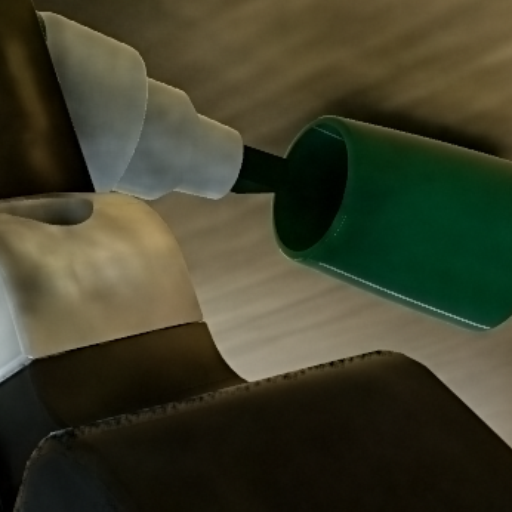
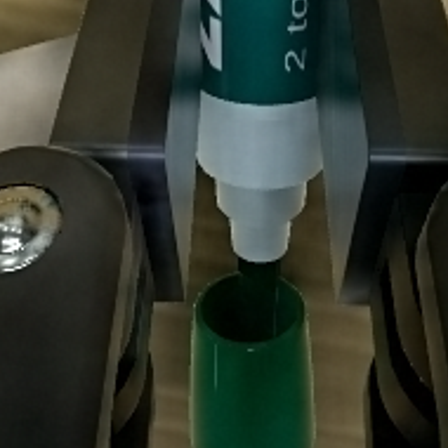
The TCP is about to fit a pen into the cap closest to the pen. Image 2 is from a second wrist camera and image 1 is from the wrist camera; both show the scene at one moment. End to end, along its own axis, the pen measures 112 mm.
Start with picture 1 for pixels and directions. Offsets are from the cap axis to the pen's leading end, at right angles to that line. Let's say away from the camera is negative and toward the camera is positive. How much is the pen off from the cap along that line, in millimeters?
+3.0 mm

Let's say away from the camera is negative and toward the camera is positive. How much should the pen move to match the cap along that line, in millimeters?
-3.0 mm
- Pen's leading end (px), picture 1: (279, 178)
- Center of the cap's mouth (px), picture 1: (309, 186)
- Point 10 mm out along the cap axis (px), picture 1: (226, 159)
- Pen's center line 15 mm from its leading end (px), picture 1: (150, 136)
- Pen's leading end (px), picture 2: (266, 283)
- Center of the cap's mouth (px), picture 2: (249, 306)
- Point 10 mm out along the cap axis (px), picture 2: (248, 245)
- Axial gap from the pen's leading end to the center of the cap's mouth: 5.3 mm
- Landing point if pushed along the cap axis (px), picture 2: (267, 315)
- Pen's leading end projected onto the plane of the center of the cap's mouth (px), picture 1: (323, 193)
